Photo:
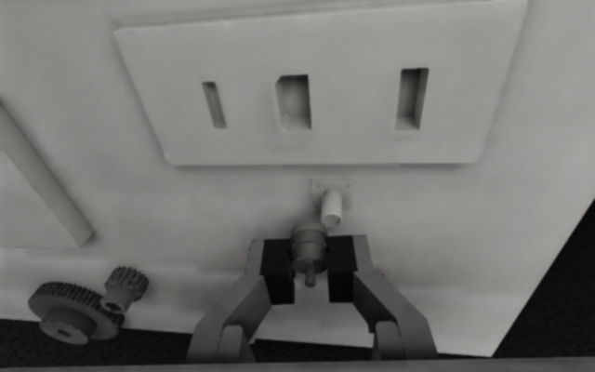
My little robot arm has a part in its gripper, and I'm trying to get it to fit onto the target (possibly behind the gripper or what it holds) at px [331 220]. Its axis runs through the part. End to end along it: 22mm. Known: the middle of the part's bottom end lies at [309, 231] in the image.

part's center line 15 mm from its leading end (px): [309, 266]
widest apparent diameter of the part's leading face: 37 px
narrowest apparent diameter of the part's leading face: 21 px
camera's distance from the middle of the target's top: 12.5 cm
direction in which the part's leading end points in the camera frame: [0.01, -0.74, 0.67]
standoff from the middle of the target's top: 3.8 mm
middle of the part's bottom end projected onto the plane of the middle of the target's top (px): [310, 224]

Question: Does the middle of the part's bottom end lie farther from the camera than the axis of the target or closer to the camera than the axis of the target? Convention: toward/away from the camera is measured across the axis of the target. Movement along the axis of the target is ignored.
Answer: farther

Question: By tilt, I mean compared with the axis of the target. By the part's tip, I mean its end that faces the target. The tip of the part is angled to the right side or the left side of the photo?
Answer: It is angled to the left side.

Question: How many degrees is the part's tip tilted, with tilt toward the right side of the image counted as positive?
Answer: -6.6°

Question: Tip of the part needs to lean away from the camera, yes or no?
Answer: Yes

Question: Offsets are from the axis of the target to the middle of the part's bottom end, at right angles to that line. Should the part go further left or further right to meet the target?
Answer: right
